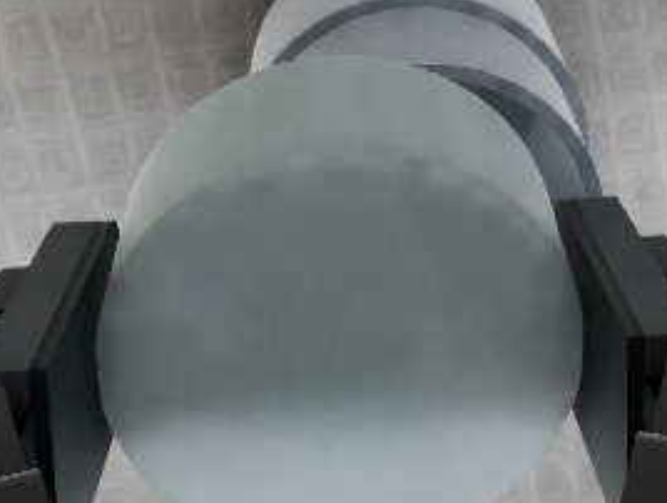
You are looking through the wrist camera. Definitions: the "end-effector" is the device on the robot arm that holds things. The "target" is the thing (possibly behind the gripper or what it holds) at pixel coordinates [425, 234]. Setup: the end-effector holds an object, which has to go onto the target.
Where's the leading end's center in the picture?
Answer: x=340, y=247
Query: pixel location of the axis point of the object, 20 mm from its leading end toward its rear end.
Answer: x=343, y=356
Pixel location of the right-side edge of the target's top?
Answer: x=606, y=219
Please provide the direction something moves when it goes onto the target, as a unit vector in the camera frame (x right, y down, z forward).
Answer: [-0.07, -0.27, 0.96]
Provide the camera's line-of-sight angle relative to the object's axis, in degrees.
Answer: 34°
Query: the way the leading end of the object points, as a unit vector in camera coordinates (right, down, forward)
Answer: [-0.07, -0.35, 0.93]
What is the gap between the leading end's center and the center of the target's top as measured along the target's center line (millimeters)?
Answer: 3 mm
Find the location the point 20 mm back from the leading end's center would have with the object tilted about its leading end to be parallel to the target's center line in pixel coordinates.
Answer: x=341, y=342
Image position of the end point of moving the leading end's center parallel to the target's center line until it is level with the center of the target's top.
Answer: x=340, y=235
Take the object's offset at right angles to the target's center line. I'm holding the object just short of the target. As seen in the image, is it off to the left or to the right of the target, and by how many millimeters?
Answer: To the left, 10 mm
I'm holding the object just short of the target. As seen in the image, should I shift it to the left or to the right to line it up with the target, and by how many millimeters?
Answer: To the right, 10 mm
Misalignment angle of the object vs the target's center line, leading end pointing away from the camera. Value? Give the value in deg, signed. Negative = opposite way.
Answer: -5
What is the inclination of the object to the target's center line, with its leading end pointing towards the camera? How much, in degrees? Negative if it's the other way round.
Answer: 5
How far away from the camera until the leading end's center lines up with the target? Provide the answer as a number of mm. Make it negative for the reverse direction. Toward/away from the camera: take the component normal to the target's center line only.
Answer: 1
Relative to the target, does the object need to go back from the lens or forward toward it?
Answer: Back from the lens, 1 mm.
